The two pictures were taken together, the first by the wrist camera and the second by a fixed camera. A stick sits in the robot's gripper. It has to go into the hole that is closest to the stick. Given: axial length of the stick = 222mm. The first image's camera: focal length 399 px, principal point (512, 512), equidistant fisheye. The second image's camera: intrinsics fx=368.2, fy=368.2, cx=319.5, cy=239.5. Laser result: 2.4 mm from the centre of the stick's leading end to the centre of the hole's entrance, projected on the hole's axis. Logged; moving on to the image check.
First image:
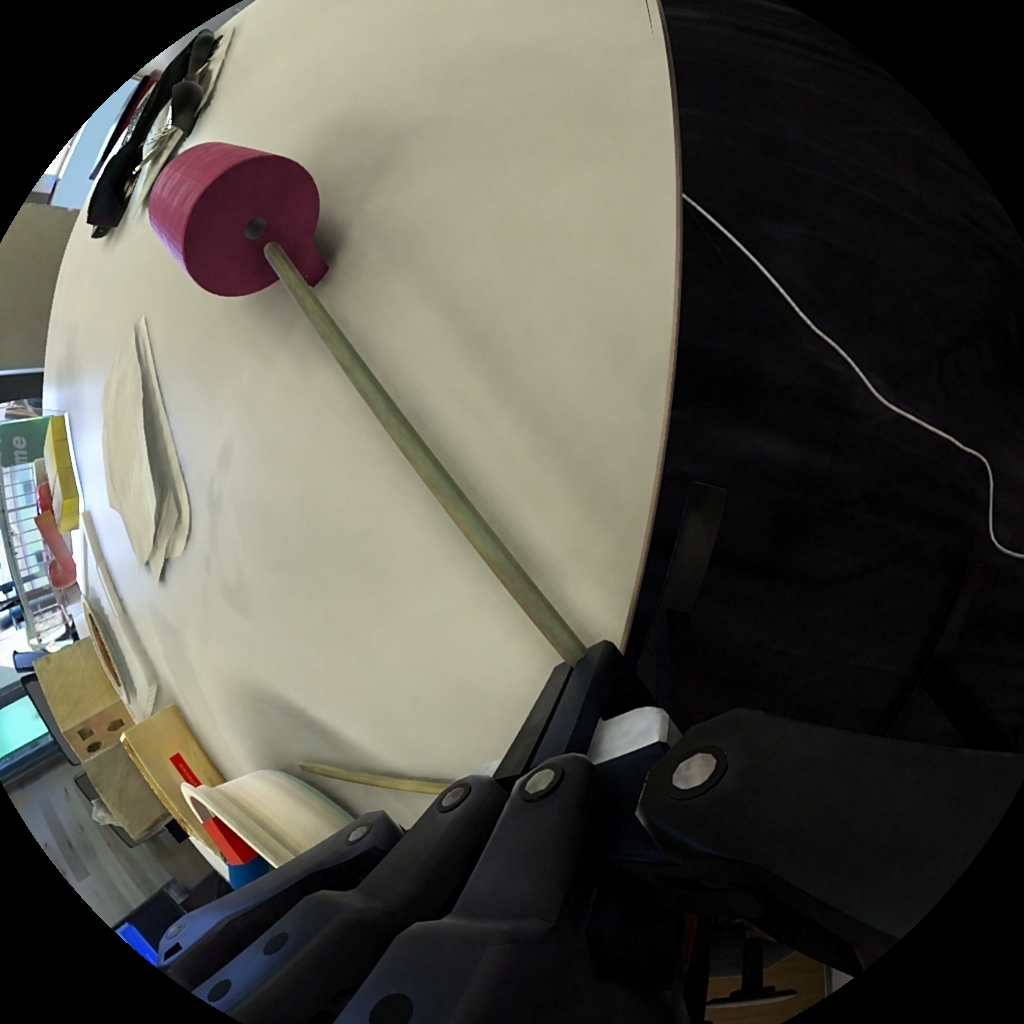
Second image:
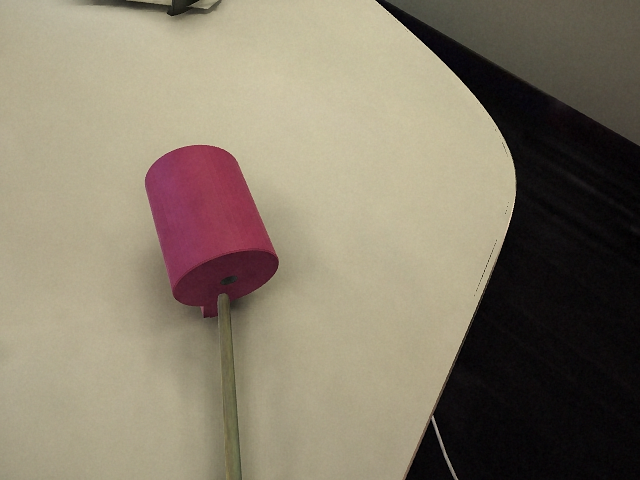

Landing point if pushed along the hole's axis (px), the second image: (221, 289)
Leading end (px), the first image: (269, 246)
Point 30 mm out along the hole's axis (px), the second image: (254, 354)
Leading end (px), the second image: (223, 294)
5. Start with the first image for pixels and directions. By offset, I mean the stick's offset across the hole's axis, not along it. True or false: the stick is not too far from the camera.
False
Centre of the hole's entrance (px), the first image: (255, 228)
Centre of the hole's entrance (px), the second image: (229, 280)
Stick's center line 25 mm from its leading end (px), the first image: (304, 297)
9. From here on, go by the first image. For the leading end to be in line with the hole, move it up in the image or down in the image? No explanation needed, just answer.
Up
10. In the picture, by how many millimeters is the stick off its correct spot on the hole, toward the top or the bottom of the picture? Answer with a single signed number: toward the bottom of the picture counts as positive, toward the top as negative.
+1.9 mm
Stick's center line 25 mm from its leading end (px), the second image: (226, 359)
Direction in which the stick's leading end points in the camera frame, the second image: [-0.18, -0.87, 0.46]
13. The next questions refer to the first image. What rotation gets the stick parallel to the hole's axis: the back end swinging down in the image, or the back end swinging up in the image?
Up
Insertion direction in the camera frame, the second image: [-0.40, -0.81, 0.43]
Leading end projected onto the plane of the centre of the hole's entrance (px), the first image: (266, 244)
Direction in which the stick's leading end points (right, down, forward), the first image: [-0.61, -0.79, -0.02]
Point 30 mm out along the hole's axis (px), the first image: (307, 262)
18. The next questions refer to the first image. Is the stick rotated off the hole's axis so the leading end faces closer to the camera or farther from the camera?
Closer
